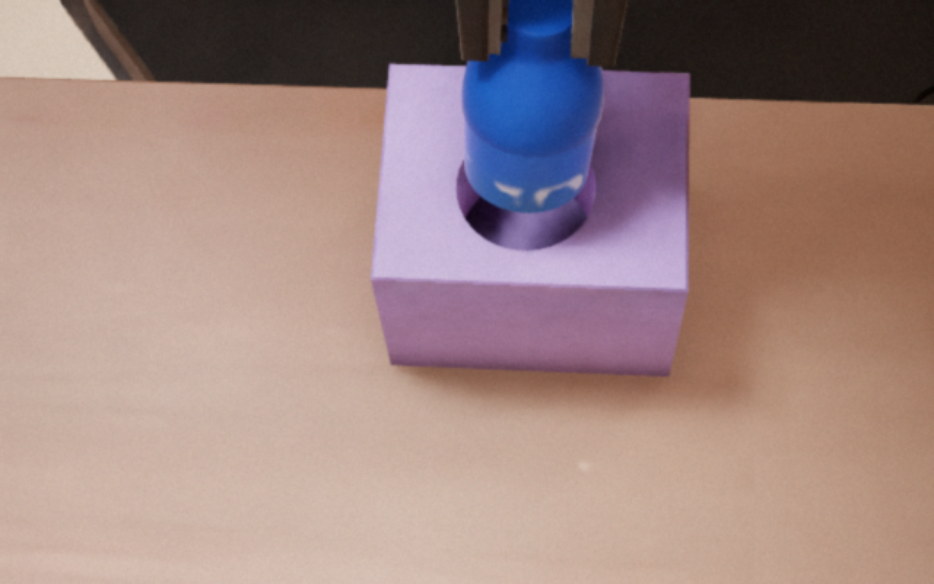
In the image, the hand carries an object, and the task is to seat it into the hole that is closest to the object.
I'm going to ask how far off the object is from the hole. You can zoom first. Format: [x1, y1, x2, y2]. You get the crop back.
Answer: [300, 0, 730, 430]
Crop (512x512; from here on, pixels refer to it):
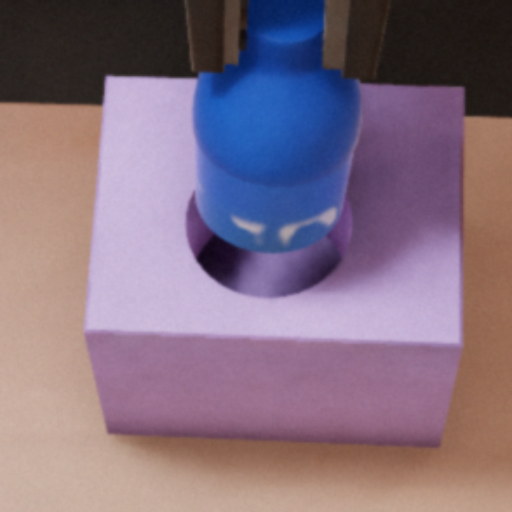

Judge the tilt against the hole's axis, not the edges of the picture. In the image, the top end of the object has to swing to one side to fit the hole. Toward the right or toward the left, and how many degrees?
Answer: Toward the left, 4°

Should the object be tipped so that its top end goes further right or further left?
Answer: left

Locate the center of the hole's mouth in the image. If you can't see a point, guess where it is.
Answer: (268, 222)

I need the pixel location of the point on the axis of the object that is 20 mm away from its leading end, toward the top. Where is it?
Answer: (276, 112)

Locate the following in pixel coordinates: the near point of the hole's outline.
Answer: (269, 298)

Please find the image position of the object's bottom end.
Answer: (269, 199)

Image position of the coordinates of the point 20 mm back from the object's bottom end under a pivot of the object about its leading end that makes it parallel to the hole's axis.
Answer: (268, 139)

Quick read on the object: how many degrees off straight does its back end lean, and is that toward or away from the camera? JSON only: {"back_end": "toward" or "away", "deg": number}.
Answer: {"back_end": "away", "deg": 14}

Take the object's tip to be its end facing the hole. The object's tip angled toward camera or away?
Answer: toward

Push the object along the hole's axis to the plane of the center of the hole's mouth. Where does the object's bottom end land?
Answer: (269, 222)

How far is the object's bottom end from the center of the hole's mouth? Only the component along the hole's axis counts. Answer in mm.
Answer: 8.4 mm

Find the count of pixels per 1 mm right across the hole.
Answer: 6.1

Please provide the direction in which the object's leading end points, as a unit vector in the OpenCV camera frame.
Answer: [-0.03, 0.60, 0.80]

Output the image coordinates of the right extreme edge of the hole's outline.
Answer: (352, 221)

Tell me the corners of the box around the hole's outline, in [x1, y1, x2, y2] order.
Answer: [186, 148, 352, 297]

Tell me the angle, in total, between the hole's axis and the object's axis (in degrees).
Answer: 15°
